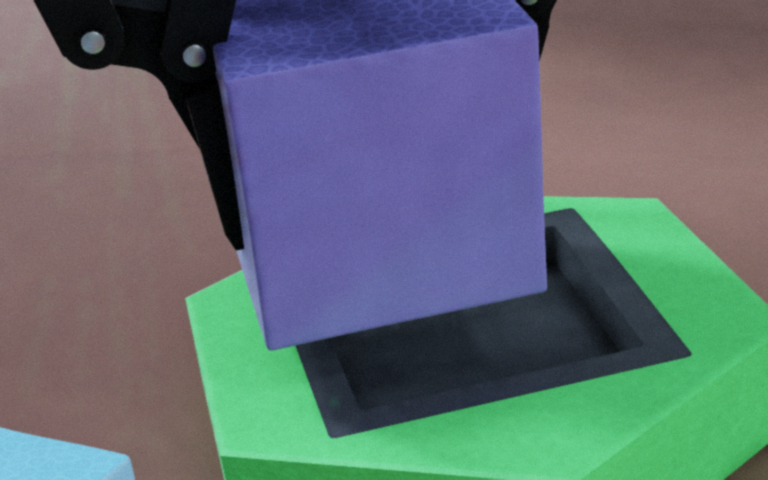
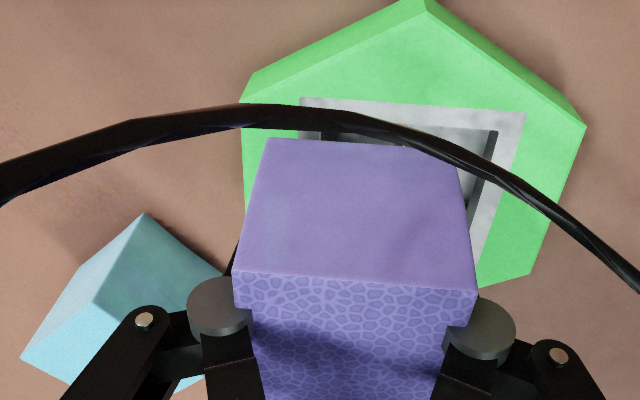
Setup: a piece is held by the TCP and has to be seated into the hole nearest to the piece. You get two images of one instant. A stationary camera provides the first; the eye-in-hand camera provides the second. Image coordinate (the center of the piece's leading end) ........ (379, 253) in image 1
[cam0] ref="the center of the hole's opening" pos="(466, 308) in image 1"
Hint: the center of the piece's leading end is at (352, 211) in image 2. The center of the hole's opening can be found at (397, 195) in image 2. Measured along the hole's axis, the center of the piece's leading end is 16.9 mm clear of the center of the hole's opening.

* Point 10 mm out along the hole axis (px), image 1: (462, 270)
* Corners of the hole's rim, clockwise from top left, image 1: (305, 278), (553, 225), (652, 344), (359, 411)
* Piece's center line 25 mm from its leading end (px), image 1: (368, 152)
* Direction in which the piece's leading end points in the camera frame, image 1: [0.10, 0.86, 0.50]
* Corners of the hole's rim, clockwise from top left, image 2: (319, 117), (499, 130), (463, 262), (314, 249)
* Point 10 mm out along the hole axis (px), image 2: (398, 211)
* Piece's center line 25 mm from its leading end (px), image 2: (349, 261)
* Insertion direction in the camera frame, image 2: [0.08, -0.58, 0.81]
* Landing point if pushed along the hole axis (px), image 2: (353, 185)
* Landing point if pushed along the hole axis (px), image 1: (388, 318)
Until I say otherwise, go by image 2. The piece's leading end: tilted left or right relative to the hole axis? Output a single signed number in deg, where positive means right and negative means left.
0
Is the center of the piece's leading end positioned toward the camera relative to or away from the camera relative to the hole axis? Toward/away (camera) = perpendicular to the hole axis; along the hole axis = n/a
Toward
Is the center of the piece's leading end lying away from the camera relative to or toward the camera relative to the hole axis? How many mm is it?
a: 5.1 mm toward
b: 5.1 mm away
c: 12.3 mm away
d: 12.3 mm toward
a
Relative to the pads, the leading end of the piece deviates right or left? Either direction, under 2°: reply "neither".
neither
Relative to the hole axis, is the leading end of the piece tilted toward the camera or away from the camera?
Toward
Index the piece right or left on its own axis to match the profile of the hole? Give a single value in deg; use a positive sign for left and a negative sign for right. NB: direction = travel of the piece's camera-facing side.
0
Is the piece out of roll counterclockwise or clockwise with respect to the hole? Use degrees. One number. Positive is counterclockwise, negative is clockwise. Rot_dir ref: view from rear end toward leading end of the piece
0
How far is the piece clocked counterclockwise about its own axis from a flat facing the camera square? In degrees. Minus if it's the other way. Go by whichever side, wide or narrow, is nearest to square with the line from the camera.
-2
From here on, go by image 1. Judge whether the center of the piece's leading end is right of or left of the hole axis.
Left
